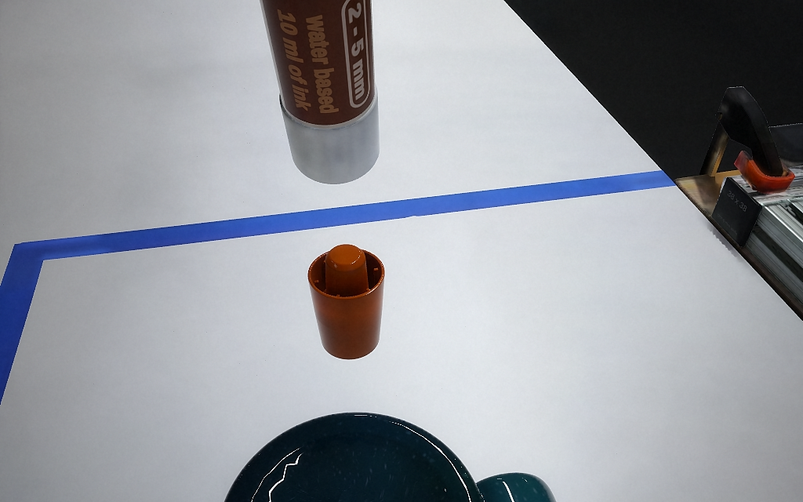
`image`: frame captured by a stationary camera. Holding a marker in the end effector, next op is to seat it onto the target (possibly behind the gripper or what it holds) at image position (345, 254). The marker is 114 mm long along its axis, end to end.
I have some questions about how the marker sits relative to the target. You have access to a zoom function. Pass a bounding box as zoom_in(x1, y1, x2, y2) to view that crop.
zoom_in(100, 0, 440, 340)
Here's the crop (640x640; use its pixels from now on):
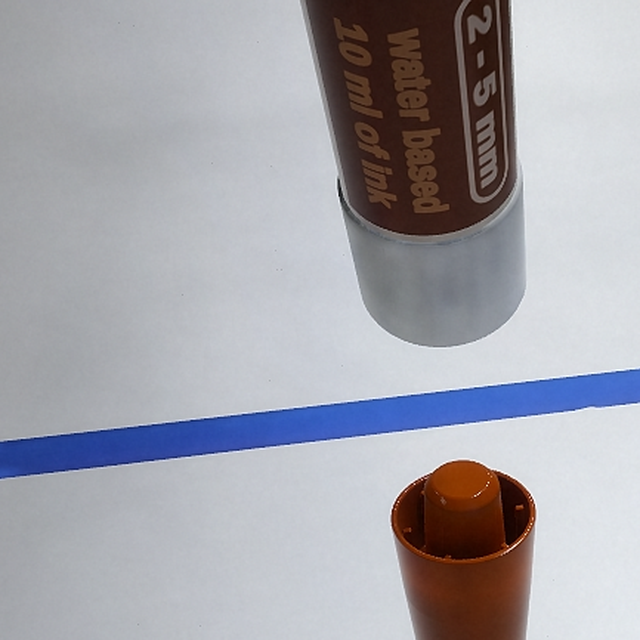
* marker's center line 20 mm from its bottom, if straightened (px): (432, 105)
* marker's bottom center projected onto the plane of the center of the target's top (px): (455, 469)
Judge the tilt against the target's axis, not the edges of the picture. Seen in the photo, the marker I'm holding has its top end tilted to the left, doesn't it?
Yes
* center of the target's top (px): (461, 478)
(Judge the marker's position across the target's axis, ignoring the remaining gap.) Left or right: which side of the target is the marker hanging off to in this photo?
left
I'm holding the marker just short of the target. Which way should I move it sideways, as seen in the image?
Right.
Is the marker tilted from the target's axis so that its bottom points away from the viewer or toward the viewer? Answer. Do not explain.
away
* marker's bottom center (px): (443, 281)
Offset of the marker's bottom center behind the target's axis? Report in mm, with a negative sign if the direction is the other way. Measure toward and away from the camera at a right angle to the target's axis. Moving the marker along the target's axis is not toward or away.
2
